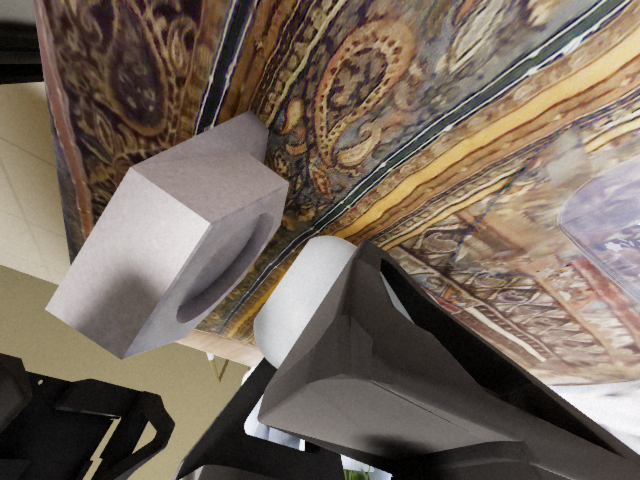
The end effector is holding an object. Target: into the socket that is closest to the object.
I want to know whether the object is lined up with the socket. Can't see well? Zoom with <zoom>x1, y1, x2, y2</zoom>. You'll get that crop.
<zoom>100, 120, 350, 370</zoom>
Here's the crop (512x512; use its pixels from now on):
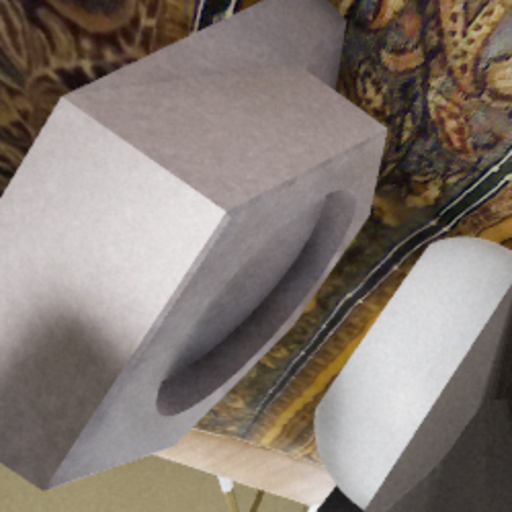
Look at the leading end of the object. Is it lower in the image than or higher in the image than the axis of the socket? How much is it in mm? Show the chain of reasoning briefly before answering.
Leading end at [376, 321], socket at [276, 295]
Gap along the axis ≈ 24.4 mm
Pushed straight in, it lands at [295, 265]
Its miss has a component of 36.3 px up in the image
Scale that way ≈ 4.2 px/mm
Offset = 36.3 / 4.2 = 8.6 mm
Answer: higher, 8.6 mm
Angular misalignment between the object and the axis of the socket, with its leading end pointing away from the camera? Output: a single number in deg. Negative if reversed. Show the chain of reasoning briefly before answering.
If it were straight, the object would be seen about 89° from end-on
It's seen about 90° from end-on
Its rear end leans 90 - 89 = 1° farther from the camera, so its leading end points closer to the camera
Answer: -1
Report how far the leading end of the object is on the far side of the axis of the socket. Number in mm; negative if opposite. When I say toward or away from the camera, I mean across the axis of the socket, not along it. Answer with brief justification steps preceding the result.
Leading end at [376, 321], socket at [276, 295]
Gap along the axis ≈ 24.4 mm
Pushed straight in, it lands at [295, 265]
Its miss has a component of 4.5 px closer to the camera
Scale that way ≈ 0.99 px/mm
Offset = 4.5 / 0.99 = 4.5 mm
Answer: -4.5
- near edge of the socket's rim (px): [233, 275]
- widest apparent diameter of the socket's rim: 294 px
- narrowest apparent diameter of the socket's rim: 70 px
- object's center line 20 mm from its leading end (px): [442, 366]
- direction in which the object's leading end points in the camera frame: [-0.82, -0.57, -0.04]
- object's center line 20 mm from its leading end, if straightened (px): [441, 367]
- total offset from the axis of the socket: 9.8 mm
